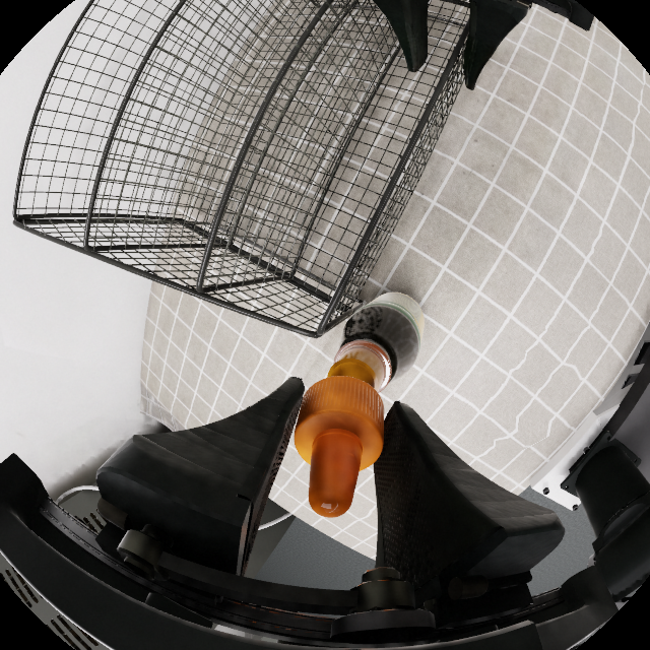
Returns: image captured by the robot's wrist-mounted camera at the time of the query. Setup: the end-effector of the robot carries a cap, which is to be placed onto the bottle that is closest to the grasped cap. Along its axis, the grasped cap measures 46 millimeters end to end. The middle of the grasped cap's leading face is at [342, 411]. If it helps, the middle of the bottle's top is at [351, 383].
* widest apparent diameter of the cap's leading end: 83 px
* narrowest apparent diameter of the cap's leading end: 66 px
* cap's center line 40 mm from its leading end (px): [329, 495]
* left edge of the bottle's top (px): [326, 379]
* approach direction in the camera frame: [0.36, -0.21, 0.91]

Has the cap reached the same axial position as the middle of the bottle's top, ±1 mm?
no
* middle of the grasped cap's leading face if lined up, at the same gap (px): [332, 410]
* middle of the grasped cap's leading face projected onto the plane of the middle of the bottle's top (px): [360, 383]

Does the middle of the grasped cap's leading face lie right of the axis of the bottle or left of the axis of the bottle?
right

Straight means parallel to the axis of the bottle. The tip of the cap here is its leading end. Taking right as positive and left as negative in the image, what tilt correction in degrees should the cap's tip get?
14°

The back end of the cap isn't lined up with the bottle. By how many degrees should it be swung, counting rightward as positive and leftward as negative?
-14°

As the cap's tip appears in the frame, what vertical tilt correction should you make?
Tip tilted down

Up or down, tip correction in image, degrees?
Down 6°
